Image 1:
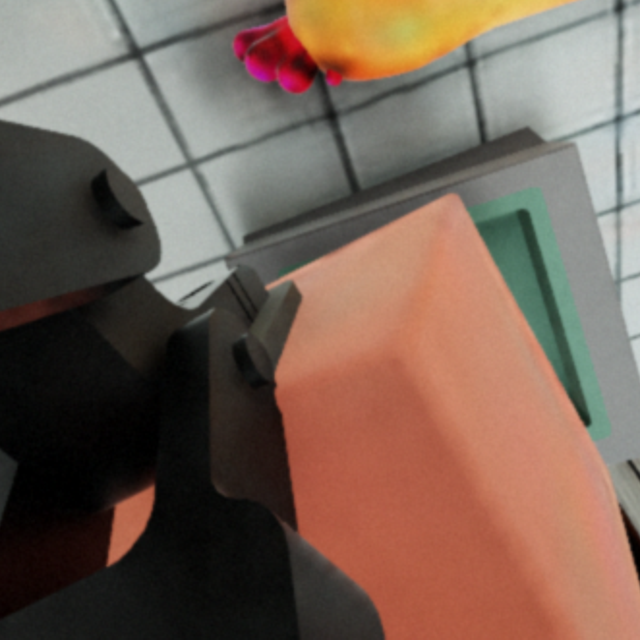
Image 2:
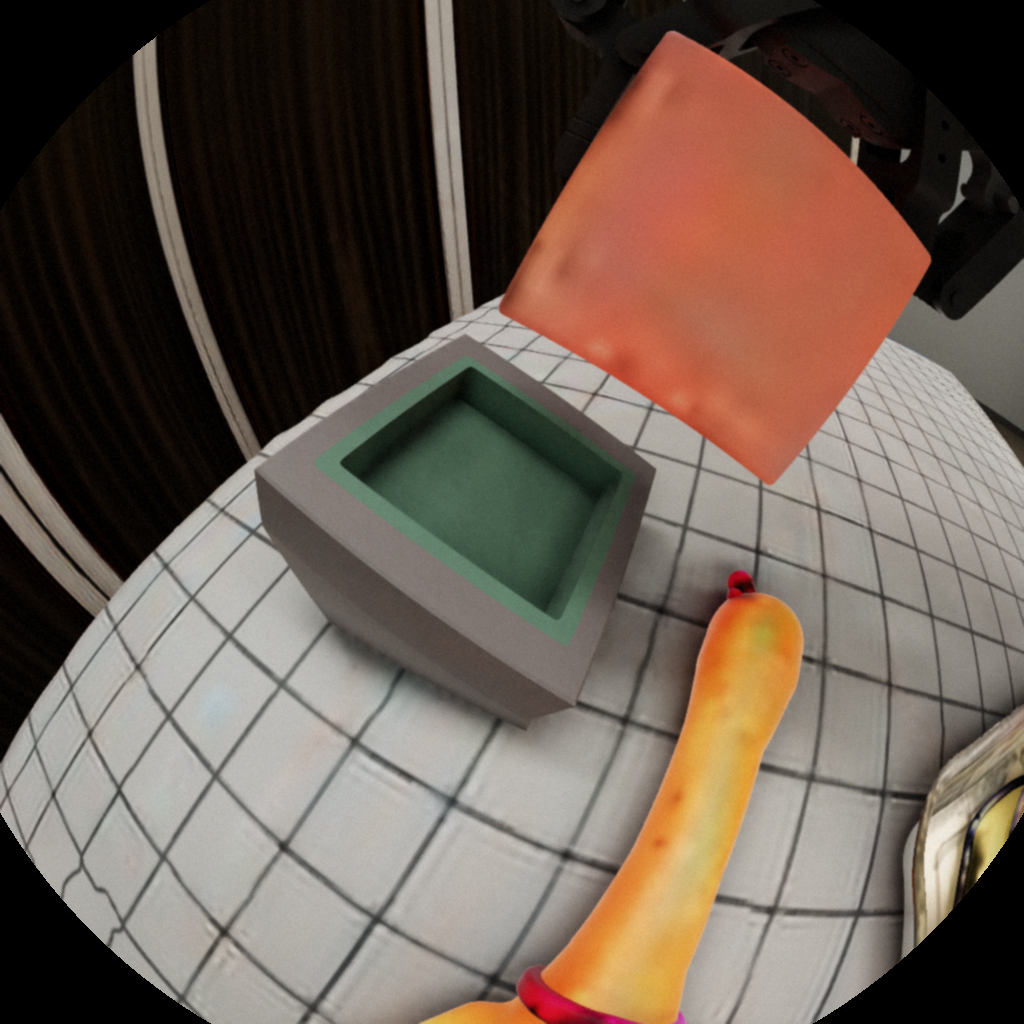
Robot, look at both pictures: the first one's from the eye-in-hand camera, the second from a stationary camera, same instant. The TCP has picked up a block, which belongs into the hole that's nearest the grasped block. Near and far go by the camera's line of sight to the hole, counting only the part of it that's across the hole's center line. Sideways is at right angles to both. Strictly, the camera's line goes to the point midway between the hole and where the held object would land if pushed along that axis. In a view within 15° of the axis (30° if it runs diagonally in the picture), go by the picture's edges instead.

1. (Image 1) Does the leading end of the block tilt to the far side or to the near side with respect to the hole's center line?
near side

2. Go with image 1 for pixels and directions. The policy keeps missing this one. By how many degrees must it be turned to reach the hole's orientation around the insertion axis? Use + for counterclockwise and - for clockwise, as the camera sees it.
-11°

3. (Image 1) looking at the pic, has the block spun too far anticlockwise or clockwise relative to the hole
anticlockwise

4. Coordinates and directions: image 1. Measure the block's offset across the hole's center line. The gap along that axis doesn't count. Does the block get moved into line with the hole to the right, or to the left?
right

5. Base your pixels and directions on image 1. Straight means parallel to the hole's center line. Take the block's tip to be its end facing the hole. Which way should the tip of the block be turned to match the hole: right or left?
Left

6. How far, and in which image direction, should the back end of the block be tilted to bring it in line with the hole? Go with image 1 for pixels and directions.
13° to the right

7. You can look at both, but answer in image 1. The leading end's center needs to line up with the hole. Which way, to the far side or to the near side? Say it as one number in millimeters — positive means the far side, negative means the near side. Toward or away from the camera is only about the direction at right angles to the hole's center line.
11.1

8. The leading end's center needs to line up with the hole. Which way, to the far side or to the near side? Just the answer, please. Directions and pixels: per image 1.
far side

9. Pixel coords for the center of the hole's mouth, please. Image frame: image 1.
x=445, y=353

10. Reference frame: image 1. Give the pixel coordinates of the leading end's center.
x=389, y=392

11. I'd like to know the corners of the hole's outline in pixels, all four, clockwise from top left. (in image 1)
x=297, y=280, x=528, y=206, x=592, y=425, x=370, y=484

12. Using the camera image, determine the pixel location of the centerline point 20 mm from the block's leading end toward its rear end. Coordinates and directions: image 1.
x=371, y=445

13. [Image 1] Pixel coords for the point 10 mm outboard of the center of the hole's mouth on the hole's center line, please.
x=450, y=365

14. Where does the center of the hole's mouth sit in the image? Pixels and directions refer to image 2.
x=505, y=467

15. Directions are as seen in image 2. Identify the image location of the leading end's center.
x=634, y=364

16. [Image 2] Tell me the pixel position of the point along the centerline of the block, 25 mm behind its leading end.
x=684, y=288

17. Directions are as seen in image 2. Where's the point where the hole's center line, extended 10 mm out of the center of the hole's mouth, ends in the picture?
x=519, y=446

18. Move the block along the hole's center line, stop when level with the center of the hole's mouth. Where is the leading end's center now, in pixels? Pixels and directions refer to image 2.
x=556, y=465

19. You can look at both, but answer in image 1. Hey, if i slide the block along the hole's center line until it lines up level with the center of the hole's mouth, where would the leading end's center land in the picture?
x=384, y=330

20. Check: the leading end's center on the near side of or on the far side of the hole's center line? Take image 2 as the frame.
far side

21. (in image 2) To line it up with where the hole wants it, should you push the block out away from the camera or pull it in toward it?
Pull in
